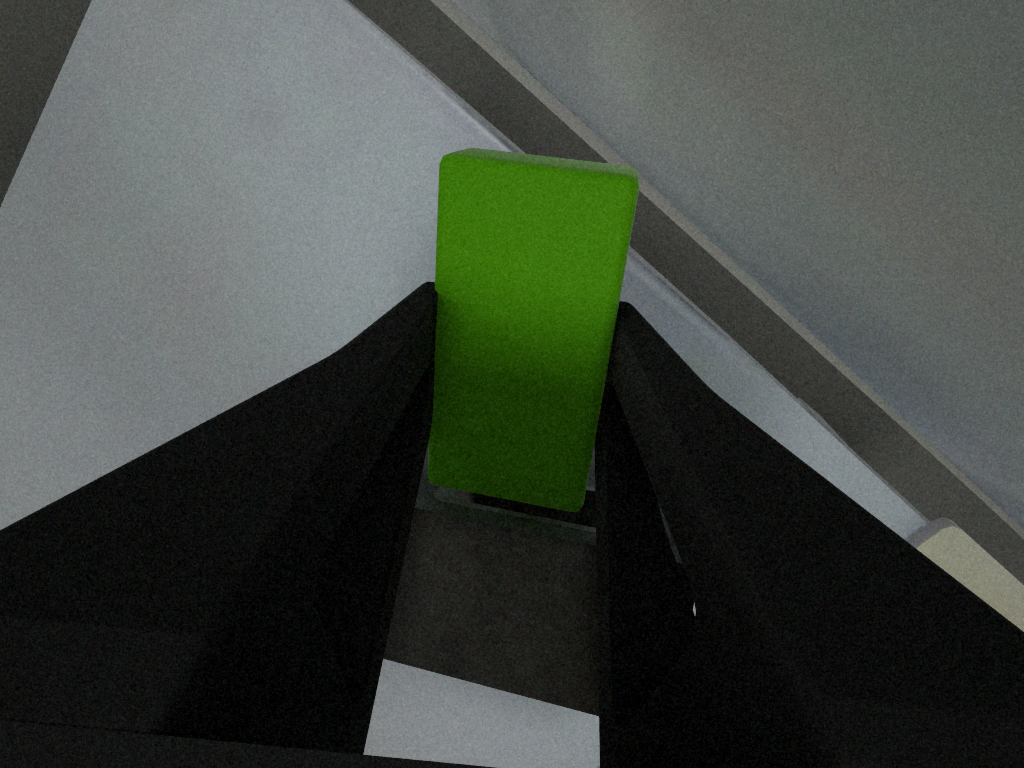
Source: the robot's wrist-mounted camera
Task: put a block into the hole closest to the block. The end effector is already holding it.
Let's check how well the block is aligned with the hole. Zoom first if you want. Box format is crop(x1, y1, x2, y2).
crop(240, 50, 760, 570)
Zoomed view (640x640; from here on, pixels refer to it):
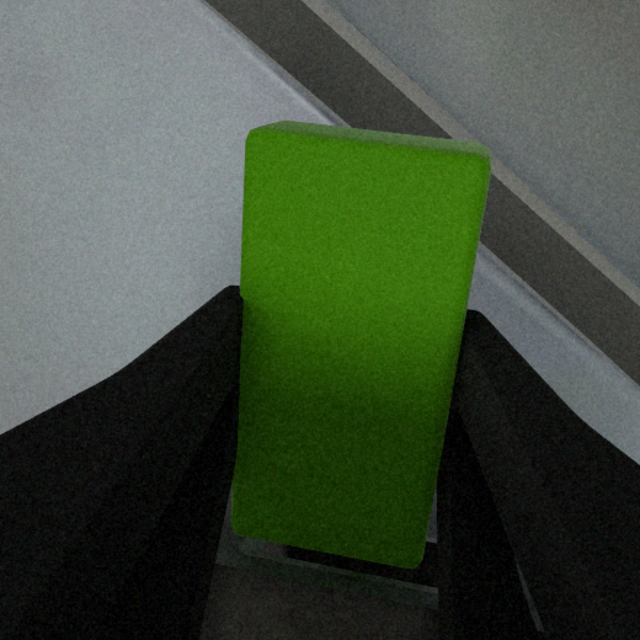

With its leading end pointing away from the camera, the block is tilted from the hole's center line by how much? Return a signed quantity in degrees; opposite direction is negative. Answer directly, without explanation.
11

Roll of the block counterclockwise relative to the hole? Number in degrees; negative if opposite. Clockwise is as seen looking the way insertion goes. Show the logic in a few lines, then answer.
Across its leading end, its midline runs from (242, 511) to (423, 546)
Matched to the hole, that would run from (244, 509) to (423, 550)
So it's rolled about 4° counterclockwise
Final answer: 4

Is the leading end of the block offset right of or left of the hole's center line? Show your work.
Leading end at (331, 529), hole at (366, 550)
Gap along the axis ≈ 2.8 mm
Pushed straight in, it lands at (329, 545)
Its miss has a component of 36.8 px left
Scale that way ≈ 6.38 px/mm
Offset = 36.8 / 6.38 = 5.8 mm
Final answer: left

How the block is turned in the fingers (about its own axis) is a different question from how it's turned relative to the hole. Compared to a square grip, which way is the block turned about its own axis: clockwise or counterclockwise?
clockwise

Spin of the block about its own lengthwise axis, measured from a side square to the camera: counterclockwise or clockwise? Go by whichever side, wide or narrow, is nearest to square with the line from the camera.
clockwise
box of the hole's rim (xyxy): [258, 514, 466, 592]
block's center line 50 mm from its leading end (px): (367, 203)
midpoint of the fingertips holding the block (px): (350, 332)
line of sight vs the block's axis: 55 degrees
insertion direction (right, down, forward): [-0.10, 0.96, 0.25]
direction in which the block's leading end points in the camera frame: [-0.09, 0.90, 0.43]
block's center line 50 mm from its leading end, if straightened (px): (367, 197)
